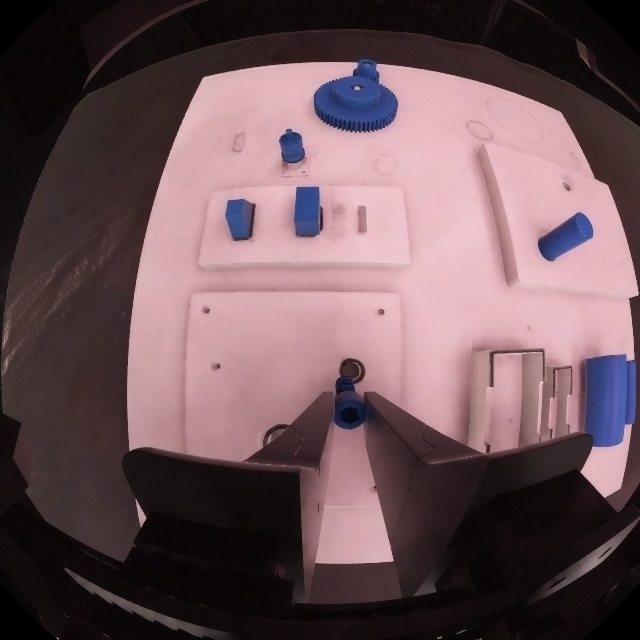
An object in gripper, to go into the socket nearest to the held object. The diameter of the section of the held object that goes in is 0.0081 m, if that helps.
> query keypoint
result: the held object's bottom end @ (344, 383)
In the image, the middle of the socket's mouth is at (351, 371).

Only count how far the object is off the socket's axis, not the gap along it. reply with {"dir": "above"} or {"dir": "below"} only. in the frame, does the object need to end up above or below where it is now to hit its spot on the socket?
{"dir": "above"}
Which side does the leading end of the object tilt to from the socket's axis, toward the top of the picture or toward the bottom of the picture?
up
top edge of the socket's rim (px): (351, 361)
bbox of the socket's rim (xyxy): [342, 361, 361, 380]
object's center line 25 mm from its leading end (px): (349, 411)
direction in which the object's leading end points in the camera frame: [0.01, -0.20, 0.98]
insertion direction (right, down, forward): [0.04, 0.16, 0.99]
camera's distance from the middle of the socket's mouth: 13.8 cm
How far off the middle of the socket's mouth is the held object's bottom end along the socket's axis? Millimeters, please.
Unclear when looking along the axis: probably 6 to 21 mm. A look from the side would help.
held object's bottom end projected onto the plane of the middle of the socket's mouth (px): (343, 382)
